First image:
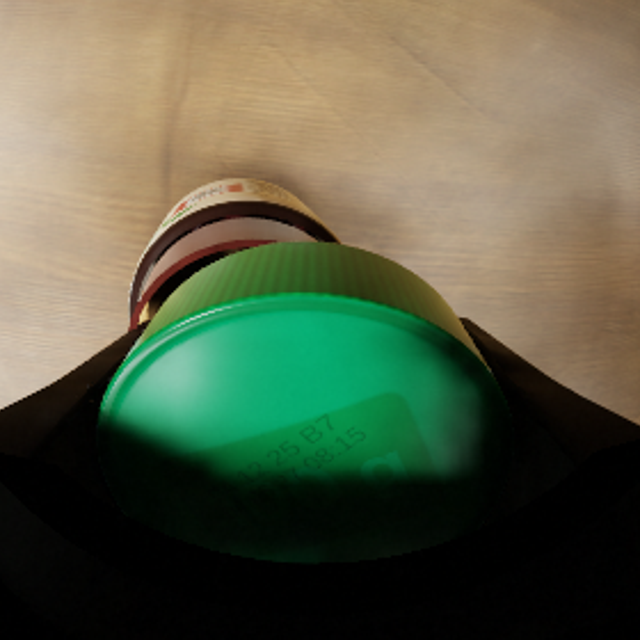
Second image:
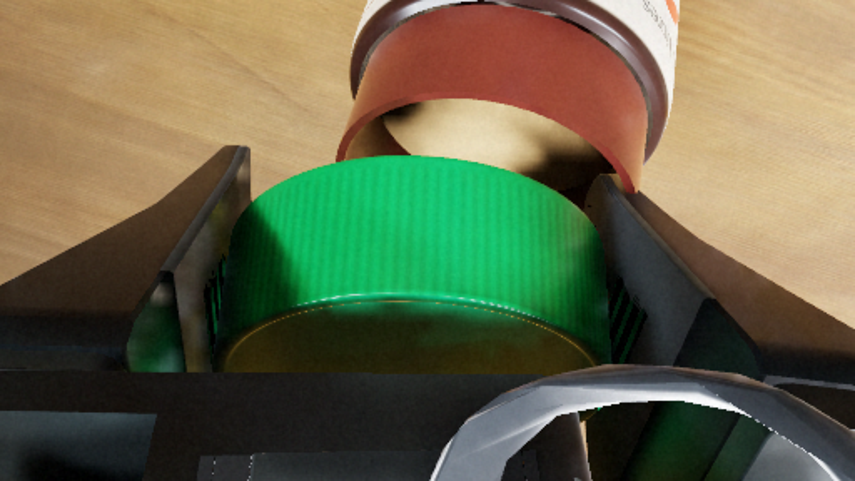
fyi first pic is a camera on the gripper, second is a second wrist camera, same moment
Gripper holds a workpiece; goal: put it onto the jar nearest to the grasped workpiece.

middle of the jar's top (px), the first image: [254, 363]
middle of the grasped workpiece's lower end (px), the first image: [306, 405]
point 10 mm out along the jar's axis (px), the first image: [257, 386]
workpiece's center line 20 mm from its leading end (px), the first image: [304, 473]
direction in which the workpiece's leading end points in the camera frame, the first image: [0.00, -0.18, 0.98]
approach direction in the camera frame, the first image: [-0.19, -0.17, 0.97]
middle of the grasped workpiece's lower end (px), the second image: [416, 268]
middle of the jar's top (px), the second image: [482, 198]
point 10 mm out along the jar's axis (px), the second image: [472, 240]
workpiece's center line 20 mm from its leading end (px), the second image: [412, 368]
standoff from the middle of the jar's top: 1.87 cm
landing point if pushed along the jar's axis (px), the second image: [438, 188]
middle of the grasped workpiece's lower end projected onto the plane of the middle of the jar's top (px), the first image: [292, 360]
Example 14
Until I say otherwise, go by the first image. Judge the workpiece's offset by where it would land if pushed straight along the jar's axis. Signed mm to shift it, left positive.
8.7 mm
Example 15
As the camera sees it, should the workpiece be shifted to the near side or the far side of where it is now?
the near side
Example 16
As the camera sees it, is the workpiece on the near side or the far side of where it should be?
the far side
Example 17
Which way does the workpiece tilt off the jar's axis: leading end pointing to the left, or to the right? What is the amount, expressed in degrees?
right, 11 degrees
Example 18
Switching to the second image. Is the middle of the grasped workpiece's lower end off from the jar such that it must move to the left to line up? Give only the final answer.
no
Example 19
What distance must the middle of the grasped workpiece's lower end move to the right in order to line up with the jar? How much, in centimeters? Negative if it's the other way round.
0.88
